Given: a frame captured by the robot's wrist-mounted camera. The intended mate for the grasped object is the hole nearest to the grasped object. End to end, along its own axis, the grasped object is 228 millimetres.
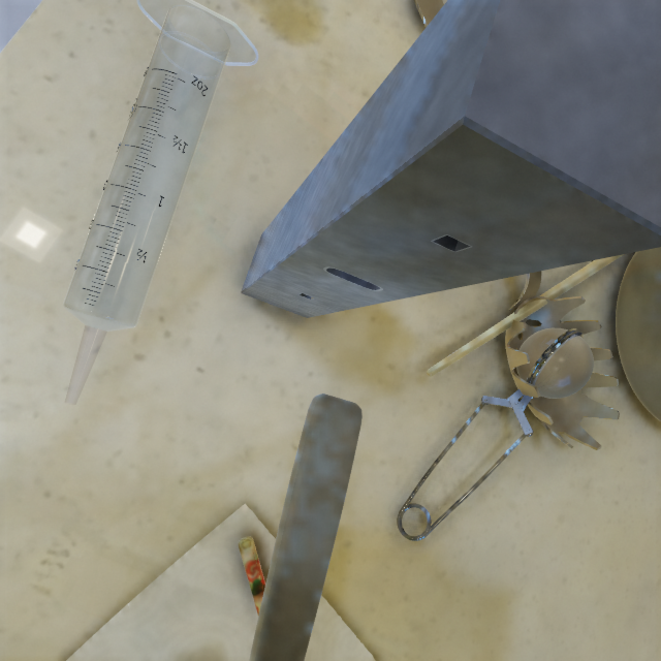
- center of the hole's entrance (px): [353, 279]
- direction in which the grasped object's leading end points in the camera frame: [0.24, -0.94, 0.26]
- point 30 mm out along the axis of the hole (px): [321, 376]
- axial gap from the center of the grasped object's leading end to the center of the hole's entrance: 34.3 mm
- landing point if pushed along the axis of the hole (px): [378, 276]
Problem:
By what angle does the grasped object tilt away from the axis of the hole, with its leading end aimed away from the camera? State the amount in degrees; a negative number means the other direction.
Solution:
+7
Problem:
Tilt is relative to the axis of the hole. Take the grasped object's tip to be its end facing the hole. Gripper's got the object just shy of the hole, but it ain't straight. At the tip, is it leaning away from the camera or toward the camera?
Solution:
Away
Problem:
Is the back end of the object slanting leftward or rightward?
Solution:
It slants rightward.
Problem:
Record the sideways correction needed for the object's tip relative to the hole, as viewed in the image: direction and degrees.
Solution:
Right, 4°
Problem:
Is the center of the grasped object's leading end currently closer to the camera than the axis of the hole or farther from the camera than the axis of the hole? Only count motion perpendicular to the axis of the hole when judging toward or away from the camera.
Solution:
closer
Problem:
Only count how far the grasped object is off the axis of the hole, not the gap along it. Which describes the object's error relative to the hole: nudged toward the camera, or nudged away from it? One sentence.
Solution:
It's nudged toward the camera.
